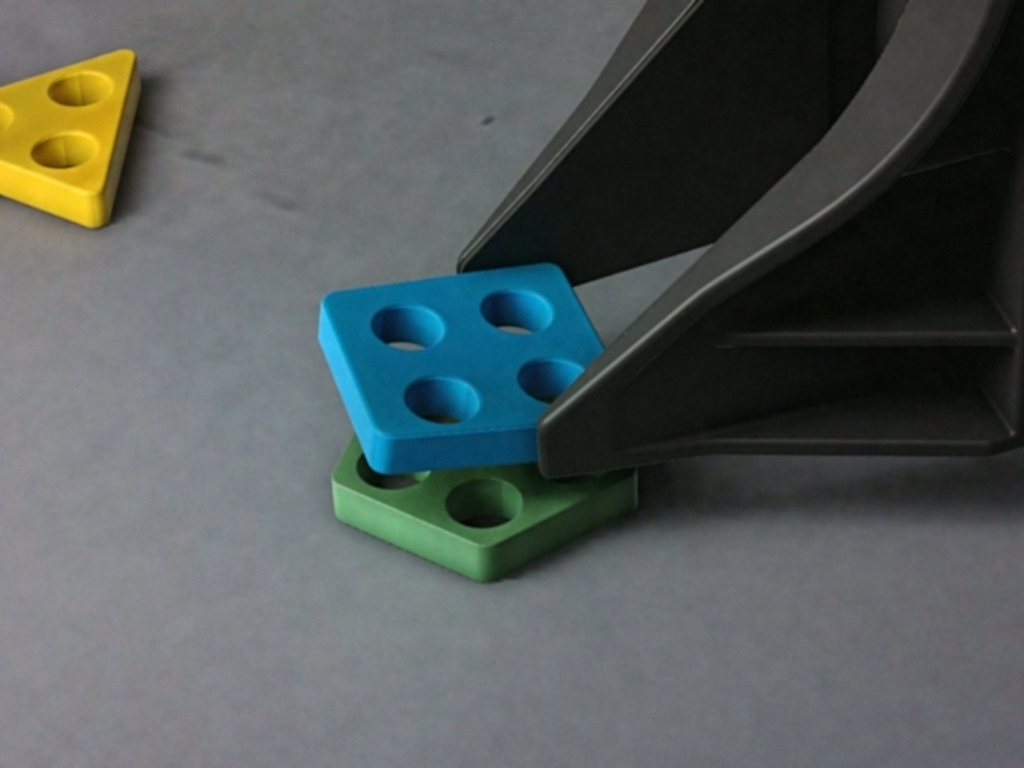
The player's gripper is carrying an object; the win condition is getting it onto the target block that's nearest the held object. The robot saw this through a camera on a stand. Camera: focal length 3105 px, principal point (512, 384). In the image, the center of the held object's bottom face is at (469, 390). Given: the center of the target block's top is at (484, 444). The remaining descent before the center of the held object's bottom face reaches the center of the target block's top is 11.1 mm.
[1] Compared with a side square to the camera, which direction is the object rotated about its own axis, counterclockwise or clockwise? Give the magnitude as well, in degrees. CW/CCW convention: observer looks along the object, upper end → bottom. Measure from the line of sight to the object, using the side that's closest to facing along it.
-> 22.5 deg counterclockwise
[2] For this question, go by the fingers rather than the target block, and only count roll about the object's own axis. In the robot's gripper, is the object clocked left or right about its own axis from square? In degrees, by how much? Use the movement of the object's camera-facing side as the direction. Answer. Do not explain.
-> 0.3 deg right
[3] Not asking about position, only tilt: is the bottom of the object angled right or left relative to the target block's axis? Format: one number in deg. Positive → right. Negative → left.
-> -8.1
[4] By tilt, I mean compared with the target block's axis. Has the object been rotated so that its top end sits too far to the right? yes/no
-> yes
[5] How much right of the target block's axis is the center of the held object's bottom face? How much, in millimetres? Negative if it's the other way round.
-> -2.0
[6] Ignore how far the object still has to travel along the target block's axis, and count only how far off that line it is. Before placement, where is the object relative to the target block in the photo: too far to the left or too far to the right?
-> It's too far to the left.
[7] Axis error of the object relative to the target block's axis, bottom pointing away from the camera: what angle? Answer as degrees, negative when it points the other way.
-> 1.3
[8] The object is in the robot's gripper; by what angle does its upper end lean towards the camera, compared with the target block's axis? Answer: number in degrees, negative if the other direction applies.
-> 1.3
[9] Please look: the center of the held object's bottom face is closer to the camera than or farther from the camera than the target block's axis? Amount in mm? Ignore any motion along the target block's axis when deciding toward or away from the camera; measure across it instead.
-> 1.2 mm farther
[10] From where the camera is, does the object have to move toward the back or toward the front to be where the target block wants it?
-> front
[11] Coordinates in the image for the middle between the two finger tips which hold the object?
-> (500, 369)
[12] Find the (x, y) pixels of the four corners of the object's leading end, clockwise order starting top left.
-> (309, 328), (552, 298), (635, 453), (379, 489)
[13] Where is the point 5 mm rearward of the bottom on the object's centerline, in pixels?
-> (472, 367)
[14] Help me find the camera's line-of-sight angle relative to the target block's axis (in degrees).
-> 50.4
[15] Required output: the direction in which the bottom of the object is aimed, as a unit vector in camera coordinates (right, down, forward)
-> [-0.11, 0.77, 0.63]
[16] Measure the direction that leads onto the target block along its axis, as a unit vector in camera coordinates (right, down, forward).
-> [0.04, 0.78, 0.62]
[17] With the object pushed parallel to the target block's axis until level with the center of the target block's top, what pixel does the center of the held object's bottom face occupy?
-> (472, 440)
